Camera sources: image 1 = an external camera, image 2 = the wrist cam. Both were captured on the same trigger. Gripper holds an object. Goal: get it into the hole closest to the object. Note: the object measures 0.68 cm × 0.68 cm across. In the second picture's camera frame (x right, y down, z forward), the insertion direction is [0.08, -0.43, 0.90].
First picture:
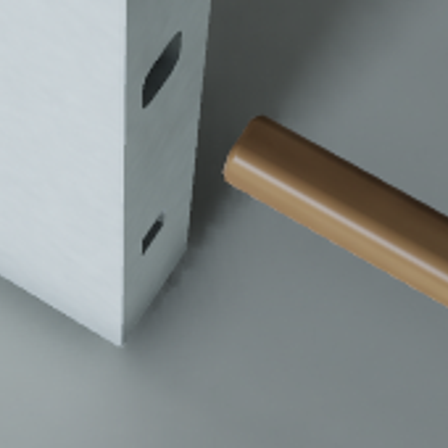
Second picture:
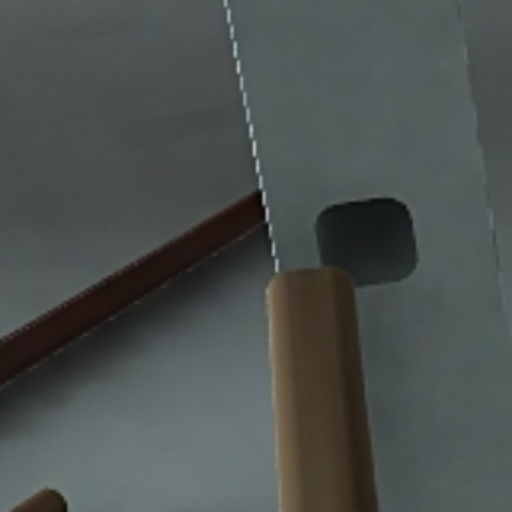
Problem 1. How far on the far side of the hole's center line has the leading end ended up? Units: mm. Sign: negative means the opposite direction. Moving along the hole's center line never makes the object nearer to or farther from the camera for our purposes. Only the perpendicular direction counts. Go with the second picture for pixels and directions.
-1.4
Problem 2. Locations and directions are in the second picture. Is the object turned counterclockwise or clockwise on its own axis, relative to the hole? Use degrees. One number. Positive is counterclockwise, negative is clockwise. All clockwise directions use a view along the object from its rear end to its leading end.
-2.3
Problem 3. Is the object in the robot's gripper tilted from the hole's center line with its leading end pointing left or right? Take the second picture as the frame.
Left
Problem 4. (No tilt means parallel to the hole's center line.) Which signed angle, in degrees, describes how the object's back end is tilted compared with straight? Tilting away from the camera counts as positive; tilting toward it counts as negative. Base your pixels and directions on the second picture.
+4.0°
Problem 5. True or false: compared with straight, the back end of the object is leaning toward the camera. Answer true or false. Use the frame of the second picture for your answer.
false
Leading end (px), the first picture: (237,144)
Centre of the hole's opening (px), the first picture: (161,70)
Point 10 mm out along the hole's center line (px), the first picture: (244,114)
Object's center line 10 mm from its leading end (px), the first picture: (325,193)
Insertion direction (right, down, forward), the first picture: [-0.82, -0.47, 0.32]
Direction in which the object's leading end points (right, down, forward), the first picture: [-0.84, -0.49, 0.25]
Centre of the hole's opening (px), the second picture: (366,243)
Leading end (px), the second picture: (312,299)
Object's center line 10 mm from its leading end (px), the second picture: (318,372)
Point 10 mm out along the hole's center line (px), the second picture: (370,302)
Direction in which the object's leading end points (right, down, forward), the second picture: [0.04, -0.49, 0.87]
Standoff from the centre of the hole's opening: 11.6 mm
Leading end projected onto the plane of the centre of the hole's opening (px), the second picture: (310,230)
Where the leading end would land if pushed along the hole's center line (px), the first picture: (140,91)
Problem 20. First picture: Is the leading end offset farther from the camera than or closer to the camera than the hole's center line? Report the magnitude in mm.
3.6 mm closer
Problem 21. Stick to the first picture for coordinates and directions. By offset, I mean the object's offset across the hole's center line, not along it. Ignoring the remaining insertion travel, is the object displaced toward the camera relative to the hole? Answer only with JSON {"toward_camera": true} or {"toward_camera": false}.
{"toward_camera": true}
